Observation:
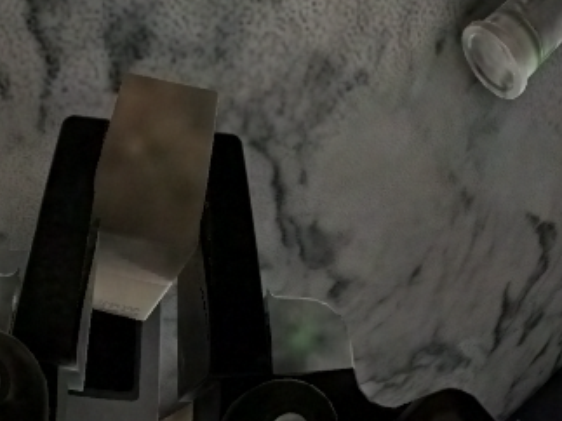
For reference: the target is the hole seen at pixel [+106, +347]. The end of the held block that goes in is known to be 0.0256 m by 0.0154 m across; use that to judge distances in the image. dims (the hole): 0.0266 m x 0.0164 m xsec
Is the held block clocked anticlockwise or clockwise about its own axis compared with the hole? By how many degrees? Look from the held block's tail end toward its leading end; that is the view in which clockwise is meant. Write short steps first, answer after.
Across its leading end, its midline runs from [101, 268] to [154, 279]
Matched to the hole, that would run from [101, 271] to [154, 275]
So it's rolled about 9° clockwise
Final answer: Clockwise, 9°

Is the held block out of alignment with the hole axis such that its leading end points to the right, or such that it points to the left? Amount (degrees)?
Left, 1°

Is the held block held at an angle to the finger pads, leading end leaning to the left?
No

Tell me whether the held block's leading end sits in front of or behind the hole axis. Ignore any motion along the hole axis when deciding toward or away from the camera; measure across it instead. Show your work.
Leading end at [127, 273], hole at [106, 347]
Gap along the axis ≈ 14.7 mm
Pushed straight in, it lands at [130, 293]
Its miss has a component of 49.9 px away from the viewer
Scale that way ≈ 3.03 px/mm
Offset = 49.9 / 3.03 = 16.5 mm
Final answer: Behind

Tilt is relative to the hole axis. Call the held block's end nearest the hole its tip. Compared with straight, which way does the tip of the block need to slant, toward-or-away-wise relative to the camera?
Toward the camera

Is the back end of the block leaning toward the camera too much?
Yes

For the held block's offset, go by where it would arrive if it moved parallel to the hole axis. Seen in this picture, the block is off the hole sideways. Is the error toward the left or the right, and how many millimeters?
Toward the right, 10.2 mm

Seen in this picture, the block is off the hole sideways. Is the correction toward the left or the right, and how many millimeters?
Toward the left, 10.2 mm

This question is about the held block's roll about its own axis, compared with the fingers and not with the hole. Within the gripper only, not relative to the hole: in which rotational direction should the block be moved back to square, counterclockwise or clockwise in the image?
Counterclockwise

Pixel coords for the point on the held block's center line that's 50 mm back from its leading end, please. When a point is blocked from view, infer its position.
[133, 217]

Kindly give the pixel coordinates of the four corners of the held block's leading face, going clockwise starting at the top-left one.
[111, 227], [162, 238], [145, 321], [91, 309]

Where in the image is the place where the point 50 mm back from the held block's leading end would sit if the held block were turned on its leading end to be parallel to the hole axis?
[116, 166]
